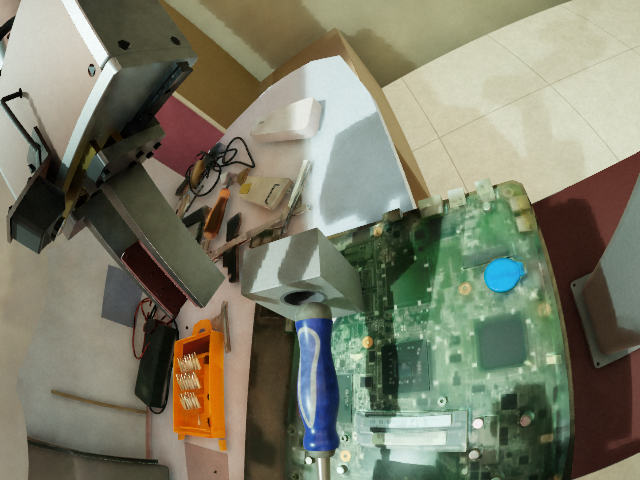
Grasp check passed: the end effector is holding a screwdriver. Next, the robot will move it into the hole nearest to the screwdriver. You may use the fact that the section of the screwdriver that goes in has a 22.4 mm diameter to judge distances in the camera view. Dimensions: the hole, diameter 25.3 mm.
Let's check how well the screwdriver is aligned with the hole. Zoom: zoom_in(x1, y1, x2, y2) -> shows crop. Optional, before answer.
zoom_in(200, 270, 410, 480)
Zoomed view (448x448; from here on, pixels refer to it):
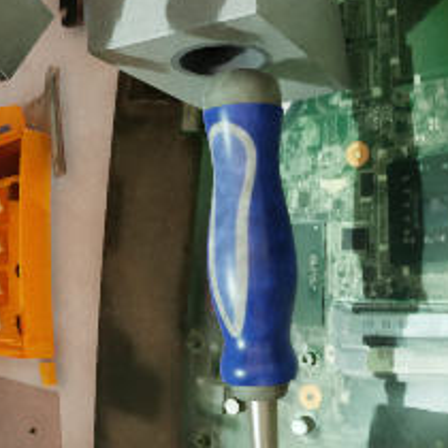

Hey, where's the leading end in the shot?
[241, 71]

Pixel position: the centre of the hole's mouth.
[221, 61]

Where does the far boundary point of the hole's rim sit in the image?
[222, 76]

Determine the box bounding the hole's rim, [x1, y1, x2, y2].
[178, 45, 263, 76]

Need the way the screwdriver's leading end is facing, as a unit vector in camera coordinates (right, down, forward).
[-0.06, -0.88, 0.47]

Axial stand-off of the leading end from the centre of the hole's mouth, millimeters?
4.2 mm

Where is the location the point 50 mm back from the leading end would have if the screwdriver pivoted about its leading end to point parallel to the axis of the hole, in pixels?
[249, 243]

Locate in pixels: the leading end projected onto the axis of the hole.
[221, 75]

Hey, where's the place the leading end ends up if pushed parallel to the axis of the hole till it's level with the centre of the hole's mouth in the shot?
[240, 58]

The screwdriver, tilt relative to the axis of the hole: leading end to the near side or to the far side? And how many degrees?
Near side, 4 degrees

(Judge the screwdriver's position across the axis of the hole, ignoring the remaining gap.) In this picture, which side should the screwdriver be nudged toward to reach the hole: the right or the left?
It should be nudged toward the left.

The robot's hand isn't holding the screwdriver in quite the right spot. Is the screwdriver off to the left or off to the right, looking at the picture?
It's off to the right.
